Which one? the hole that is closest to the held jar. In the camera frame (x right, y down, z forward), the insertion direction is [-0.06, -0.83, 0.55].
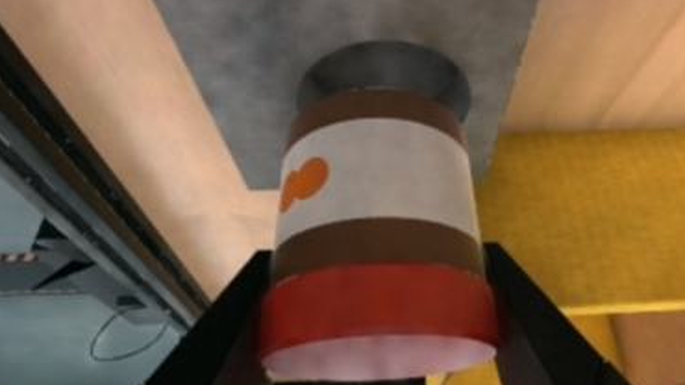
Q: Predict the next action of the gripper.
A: Shift the held jar 2 mm right and 2 mm towards the camera. Then slide it straight in.

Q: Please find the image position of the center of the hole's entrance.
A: (384, 107)

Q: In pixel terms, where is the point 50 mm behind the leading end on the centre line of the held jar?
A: (380, 351)

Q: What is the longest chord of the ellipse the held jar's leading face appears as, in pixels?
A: 174 px

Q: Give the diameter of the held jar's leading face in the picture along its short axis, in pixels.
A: 102 px

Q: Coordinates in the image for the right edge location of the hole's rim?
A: (470, 105)

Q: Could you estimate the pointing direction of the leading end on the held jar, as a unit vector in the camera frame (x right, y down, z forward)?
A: [-0.05, -0.85, 0.53]

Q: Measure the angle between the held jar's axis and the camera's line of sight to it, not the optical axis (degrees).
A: 54°

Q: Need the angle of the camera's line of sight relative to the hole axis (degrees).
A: 49°

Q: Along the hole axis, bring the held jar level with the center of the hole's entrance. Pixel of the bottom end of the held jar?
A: (375, 113)

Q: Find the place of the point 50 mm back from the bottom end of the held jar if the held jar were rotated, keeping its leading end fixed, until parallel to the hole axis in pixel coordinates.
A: (381, 350)
